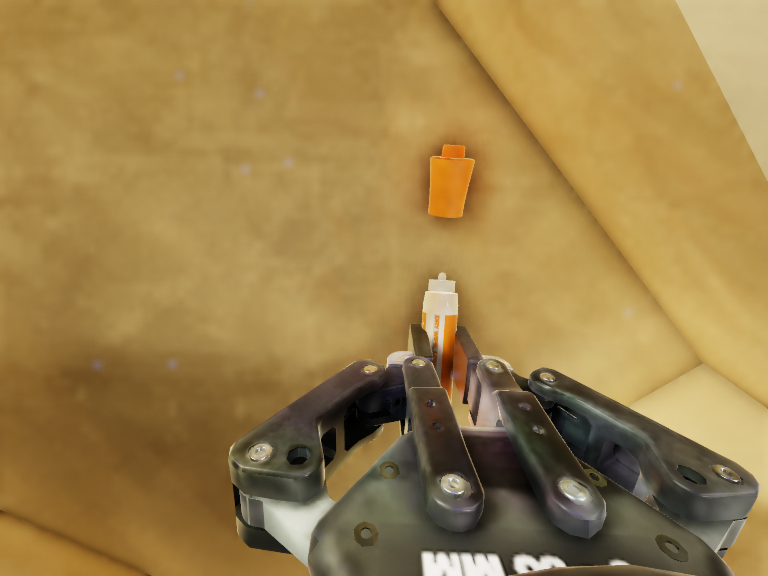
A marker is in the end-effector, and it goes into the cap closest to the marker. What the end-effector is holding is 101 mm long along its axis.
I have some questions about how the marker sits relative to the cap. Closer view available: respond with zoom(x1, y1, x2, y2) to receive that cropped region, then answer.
zoom(330, 170, 510, 350)
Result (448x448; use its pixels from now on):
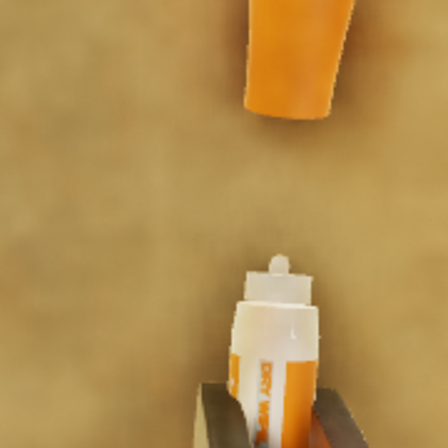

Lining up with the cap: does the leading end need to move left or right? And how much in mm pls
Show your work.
Leading end at (280, 254), cap at (286, 109)
Gap along the axis ≈ 28.5 mm
Pushed straight in, it lands at (301, 110)
Its miss has a component of 15.0 px right
Scale that way ≈ 5.53 px/mm
Offset = 15.0 / 5.53 = 2.7 mm
So: left, 2.7 mm

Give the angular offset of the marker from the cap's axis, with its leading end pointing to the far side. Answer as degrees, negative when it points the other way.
21

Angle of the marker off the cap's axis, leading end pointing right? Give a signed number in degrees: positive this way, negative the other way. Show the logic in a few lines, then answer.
Leading end at (280, 254)
30 mm back along its center line: (270, 404)
If it were straight, that would be at (261, 385)
The difference has a component of 10.6 px right
At about 4.91 px/mm, that's 10.6 / 4.91 = 2.2 mm
Its rear end leans asin(2.2 / 30) = 4° that way, so its leading end points left
So: -4
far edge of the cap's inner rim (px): (287, 102)
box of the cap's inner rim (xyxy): [248, 101, 324, 117]
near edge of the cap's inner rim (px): (284, 117)
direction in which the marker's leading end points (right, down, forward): [0.06, -1.00, -0.06]
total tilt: 21°
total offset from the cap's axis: 2.7 mm
